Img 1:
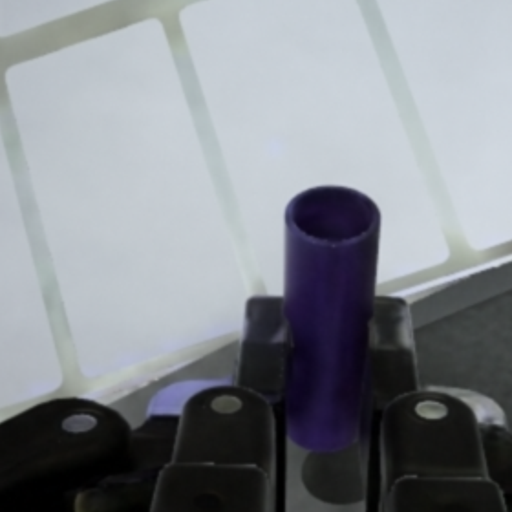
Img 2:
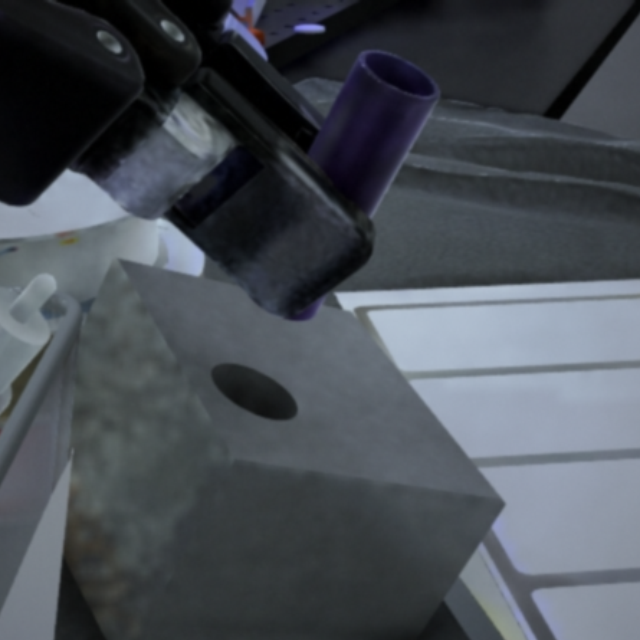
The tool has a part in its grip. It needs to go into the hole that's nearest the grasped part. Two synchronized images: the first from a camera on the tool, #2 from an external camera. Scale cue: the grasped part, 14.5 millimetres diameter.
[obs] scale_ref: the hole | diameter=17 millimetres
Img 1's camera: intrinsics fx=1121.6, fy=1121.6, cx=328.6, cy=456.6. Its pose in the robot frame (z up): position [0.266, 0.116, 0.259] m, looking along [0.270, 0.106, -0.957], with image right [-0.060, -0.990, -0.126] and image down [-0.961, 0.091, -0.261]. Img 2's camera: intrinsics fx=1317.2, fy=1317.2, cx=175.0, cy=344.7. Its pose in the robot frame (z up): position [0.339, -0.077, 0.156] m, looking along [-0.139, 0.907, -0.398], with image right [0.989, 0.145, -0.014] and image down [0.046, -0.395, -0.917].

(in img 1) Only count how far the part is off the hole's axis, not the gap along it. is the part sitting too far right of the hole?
no

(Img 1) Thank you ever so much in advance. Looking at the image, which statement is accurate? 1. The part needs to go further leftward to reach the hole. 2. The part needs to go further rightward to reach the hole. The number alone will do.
2

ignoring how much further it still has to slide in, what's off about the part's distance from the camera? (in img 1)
it's too close

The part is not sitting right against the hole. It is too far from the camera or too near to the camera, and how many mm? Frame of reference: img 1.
Too near to the camera, by 4 mm.

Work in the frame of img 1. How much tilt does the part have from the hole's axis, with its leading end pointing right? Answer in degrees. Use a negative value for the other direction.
-10
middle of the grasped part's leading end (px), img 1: [322, 421]
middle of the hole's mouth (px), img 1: [345, 468]
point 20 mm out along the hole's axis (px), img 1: [330, 397]
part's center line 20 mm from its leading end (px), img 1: [326, 339]
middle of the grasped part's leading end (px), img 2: [279, 294]
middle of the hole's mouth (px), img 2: [254, 391]
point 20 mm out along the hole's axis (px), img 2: [303, 298]
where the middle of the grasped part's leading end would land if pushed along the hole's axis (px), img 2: [236, 378]
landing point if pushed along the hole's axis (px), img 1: [336, 485]

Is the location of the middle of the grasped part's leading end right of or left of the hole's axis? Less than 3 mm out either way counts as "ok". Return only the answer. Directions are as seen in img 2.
left

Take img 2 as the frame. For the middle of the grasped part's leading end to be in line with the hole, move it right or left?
right

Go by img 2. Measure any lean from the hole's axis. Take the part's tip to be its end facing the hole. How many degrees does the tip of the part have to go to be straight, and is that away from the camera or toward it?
10°, toward the camera

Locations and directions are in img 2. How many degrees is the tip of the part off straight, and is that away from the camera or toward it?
10°, away from the camera
